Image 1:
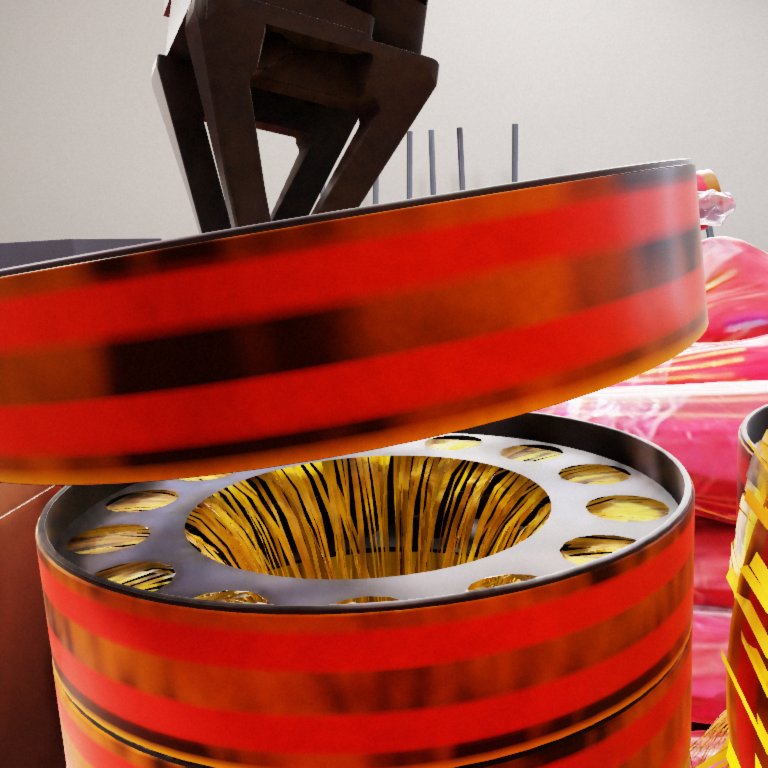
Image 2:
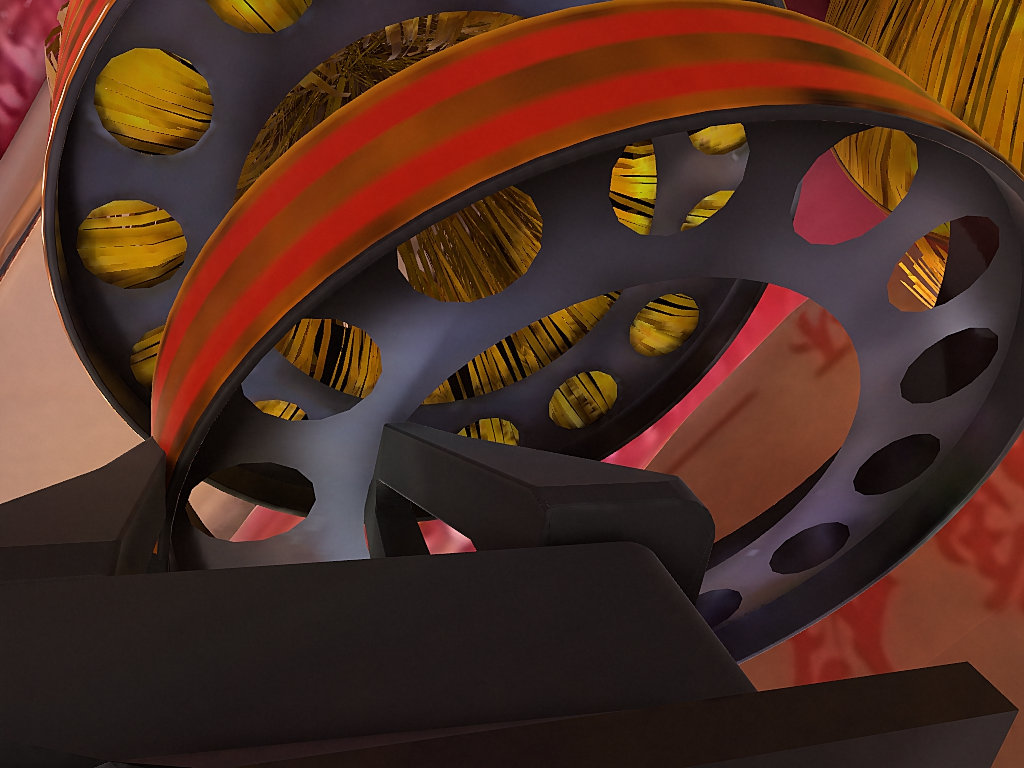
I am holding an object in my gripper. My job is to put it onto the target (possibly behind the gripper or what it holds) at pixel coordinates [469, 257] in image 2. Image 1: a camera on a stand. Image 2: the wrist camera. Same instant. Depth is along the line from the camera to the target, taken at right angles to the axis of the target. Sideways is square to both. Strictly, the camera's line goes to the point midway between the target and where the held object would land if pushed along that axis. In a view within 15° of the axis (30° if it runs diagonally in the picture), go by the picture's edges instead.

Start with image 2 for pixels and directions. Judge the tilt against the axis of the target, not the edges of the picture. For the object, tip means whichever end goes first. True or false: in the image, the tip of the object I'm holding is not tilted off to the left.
True

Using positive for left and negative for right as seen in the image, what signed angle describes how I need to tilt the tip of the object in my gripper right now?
4.7°

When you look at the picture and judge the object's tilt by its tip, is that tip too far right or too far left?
The tip is too far right.

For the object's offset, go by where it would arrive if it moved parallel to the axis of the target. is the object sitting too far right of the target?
yes

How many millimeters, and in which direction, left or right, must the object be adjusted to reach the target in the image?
6 mm, left

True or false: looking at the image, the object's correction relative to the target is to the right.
False

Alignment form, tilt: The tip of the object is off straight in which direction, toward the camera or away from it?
The tip is off straight by 4.2° toward the camera.

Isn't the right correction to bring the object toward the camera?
Yes

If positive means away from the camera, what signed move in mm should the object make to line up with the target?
-21 mm

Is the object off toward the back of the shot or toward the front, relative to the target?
Toward the back
